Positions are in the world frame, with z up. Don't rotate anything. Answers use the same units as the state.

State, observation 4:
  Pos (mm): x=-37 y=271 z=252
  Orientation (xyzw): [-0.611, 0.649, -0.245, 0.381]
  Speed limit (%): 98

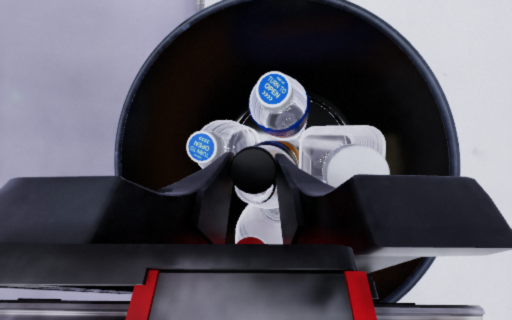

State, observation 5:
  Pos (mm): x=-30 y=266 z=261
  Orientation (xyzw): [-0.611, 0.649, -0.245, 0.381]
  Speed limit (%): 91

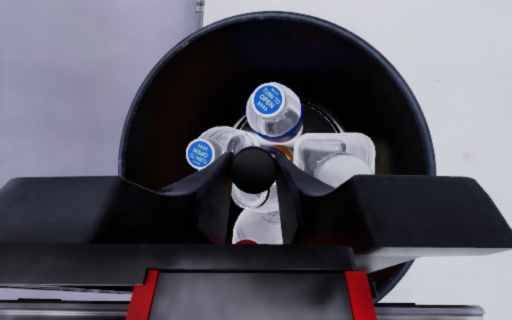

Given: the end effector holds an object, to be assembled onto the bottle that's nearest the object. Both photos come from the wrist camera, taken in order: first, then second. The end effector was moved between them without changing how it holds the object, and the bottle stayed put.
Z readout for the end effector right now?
261
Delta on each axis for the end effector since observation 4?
x=7 y=-5 z=9
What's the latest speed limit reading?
91%
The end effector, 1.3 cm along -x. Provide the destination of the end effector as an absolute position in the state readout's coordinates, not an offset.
x=-43 y=266 z=261
